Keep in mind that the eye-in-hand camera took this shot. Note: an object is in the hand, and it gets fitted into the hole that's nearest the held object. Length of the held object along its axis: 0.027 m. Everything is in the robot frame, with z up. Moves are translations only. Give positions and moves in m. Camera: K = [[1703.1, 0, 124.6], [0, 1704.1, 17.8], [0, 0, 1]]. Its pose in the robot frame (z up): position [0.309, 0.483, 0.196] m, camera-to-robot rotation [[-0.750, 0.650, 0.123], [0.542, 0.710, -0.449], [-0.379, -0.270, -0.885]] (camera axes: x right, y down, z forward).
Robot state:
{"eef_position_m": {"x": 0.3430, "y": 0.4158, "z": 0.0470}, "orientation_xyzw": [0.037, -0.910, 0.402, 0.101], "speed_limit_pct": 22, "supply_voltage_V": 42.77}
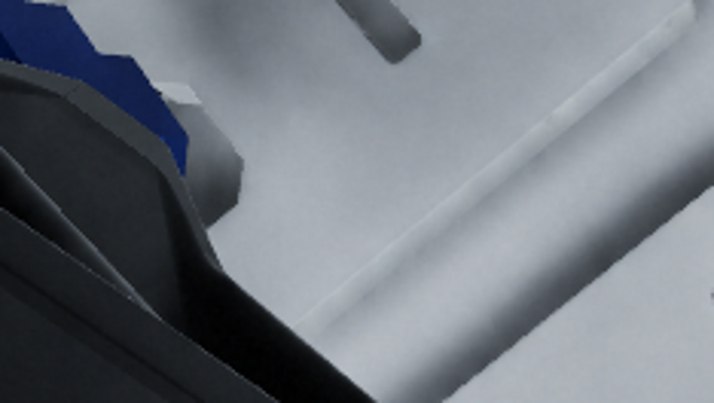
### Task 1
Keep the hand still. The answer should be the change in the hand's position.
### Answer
{"x": 0.0000, "y": 0.0000, "z": 0.0000}
